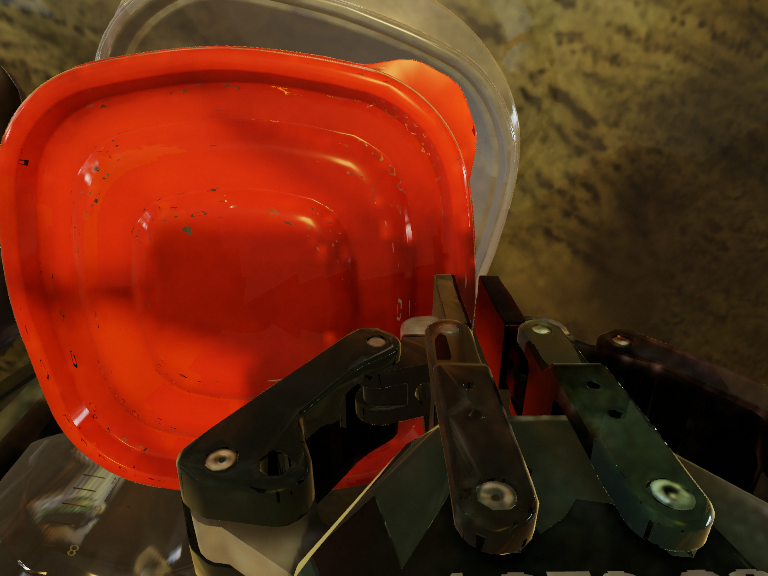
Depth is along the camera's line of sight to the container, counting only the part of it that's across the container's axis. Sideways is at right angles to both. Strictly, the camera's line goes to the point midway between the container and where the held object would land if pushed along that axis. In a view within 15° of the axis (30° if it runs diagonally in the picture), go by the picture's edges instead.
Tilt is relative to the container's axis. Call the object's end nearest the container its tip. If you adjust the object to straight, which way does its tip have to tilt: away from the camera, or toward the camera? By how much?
Toward the camera, 6 degrees
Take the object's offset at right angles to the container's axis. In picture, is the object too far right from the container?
No
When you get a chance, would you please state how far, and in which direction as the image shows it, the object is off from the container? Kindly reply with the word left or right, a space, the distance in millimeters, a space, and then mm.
left 0.8 mm
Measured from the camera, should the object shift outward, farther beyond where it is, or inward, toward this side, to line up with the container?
Inward
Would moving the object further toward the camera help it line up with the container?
Yes
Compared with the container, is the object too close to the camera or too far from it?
Too far
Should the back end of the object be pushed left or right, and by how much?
Right, 3°
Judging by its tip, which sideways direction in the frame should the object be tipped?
Left
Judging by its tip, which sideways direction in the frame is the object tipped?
Right
